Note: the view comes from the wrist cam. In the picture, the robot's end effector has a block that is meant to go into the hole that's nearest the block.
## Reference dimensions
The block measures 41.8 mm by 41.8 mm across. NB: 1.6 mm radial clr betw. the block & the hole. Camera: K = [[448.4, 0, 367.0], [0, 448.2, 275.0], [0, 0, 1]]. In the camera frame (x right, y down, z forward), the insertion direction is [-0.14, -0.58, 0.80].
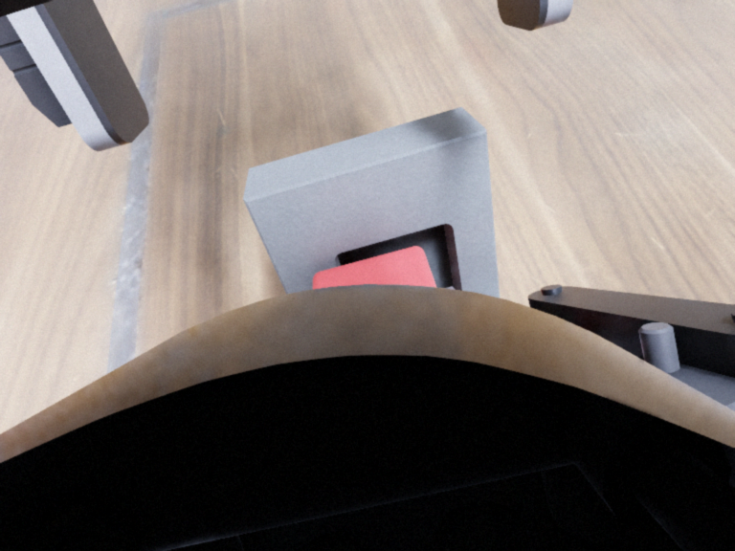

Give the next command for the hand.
Tilt the block's tail end 3° to the right, pivoting on its leading end. Move the block 11 mm to the right. Then push it straight in.
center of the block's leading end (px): (379, 298)
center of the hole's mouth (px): (403, 285)
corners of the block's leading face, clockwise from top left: (312, 271), (420, 242), (438, 323), (344, 347)
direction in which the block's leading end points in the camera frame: [-0.08, -0.57, 0.81]
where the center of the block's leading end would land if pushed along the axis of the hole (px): (378, 294)
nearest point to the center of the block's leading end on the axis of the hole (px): (405, 289)
